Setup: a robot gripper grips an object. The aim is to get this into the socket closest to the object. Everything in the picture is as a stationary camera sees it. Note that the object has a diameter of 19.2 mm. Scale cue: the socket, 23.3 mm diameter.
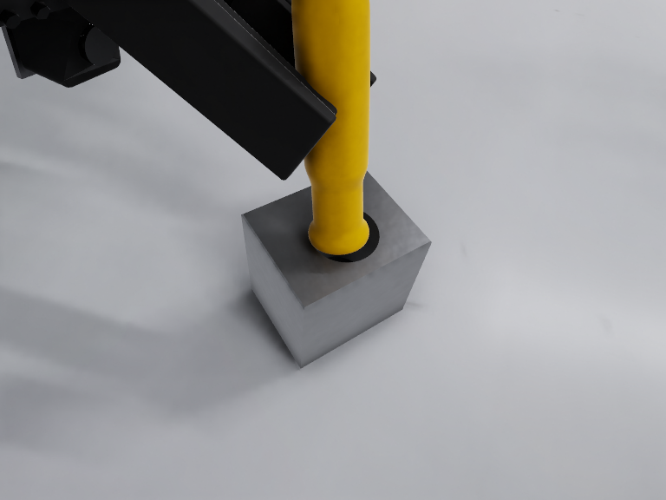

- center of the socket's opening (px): (344, 232)
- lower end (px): (338, 237)
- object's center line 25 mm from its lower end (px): (336, 168)
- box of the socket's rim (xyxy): [309, 205, 379, 262]
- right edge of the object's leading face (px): (368, 238)
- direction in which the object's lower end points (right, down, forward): [0.04, 0.76, 0.65]
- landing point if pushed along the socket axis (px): (338, 241)
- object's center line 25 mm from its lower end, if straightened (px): (346, 183)

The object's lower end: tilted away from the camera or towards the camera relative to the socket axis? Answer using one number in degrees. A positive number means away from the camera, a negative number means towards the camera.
-14

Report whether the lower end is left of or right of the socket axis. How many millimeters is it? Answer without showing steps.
2 mm left

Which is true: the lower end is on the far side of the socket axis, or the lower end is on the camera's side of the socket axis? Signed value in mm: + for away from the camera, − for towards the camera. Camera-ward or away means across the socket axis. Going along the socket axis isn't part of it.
-4

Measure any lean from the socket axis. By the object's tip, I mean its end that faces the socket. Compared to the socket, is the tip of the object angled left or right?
Right.
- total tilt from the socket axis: 16°
